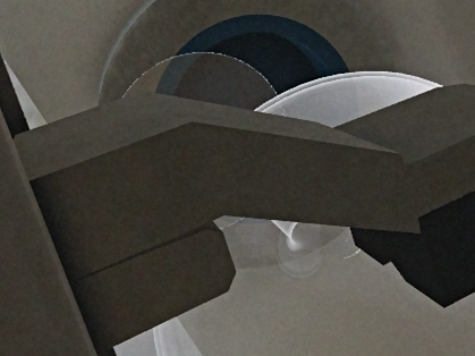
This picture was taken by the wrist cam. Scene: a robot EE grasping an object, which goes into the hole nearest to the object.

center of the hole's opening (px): [258, 121]
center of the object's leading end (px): [201, 143]
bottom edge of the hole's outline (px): [259, 207]
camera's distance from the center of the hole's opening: 26.7 cm
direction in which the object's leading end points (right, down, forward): [-0.34, -0.11, 0.93]
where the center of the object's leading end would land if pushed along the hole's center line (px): [200, 141]

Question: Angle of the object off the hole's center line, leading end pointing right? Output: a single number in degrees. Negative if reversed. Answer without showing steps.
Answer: -5

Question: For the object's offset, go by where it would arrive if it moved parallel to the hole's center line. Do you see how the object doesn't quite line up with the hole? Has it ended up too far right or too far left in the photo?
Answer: It's ended up too far left.

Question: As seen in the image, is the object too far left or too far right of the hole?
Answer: Too far left

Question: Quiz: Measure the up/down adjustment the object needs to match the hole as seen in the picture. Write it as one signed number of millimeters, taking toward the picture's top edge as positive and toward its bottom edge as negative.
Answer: +6.7 mm

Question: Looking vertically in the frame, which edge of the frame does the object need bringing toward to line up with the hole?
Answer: The top edge

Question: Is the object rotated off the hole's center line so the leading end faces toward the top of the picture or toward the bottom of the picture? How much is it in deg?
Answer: 2° down

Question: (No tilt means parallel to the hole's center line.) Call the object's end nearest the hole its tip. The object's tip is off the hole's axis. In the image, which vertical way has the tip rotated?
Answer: Down
